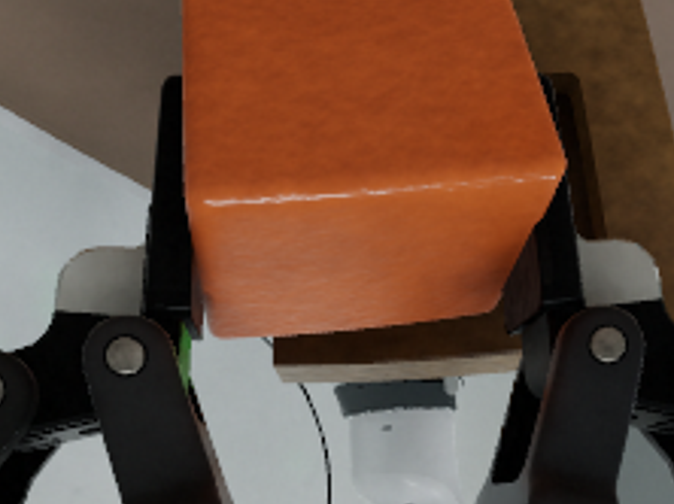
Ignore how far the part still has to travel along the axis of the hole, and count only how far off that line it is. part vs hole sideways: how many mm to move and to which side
27.7 mm, right
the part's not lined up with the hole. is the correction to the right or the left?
to the right
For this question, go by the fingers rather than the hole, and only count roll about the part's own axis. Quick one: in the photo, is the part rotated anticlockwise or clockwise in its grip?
It's rotated anticlockwise in its grip.
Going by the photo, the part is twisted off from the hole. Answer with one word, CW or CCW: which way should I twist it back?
CW
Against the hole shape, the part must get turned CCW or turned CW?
CW
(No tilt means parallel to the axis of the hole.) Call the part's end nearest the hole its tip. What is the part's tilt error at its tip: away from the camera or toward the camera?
The tip is off by 10° toward the camera.
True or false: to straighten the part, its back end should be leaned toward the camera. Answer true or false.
true
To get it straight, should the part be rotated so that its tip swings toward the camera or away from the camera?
Away from the camera
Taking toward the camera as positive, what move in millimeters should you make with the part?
-20.2 mm
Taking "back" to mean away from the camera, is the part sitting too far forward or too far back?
too far forward
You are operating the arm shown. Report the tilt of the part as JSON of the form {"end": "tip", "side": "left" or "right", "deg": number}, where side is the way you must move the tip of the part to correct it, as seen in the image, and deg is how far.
{"end": "tip", "side": "right", "deg": 4}
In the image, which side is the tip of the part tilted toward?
Left
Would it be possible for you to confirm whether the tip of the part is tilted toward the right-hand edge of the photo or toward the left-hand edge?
It is tilted toward the left-hand edge.
